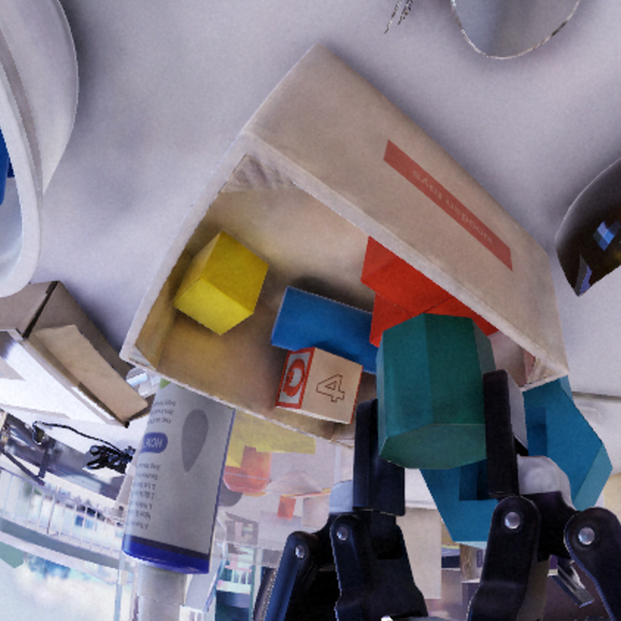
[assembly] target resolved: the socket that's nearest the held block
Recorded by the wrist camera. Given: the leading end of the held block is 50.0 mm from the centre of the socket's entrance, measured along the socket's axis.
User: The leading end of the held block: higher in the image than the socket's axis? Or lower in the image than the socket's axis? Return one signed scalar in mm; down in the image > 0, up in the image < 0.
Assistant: 0.0
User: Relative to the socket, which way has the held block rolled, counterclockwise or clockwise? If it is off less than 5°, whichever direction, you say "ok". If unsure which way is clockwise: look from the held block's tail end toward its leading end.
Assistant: Counterclockwise
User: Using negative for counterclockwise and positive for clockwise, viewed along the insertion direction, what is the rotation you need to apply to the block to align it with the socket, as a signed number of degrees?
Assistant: +10°
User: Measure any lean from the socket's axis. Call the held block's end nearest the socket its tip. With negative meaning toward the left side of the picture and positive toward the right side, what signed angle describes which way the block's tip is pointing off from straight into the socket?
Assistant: +2°
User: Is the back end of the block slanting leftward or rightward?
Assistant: It slants leftward.
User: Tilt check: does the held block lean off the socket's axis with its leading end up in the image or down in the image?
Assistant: Up
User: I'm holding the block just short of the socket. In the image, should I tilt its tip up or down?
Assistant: Down
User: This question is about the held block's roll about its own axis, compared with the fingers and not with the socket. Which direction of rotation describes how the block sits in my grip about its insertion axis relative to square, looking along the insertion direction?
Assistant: Counterclockwise
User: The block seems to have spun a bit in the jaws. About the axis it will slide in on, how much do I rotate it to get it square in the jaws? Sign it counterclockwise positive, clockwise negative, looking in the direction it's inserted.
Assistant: -6°
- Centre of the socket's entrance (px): [502, 454]
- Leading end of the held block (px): [463, 414]
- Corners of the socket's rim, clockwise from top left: [462, 417], [545, 406], [548, 495], [458, 501]
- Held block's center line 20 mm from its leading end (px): [436, 395]
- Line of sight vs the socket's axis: 26°
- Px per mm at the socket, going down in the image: 2.0
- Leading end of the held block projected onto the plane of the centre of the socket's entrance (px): [507, 453]
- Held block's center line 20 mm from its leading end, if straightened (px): [439, 392]
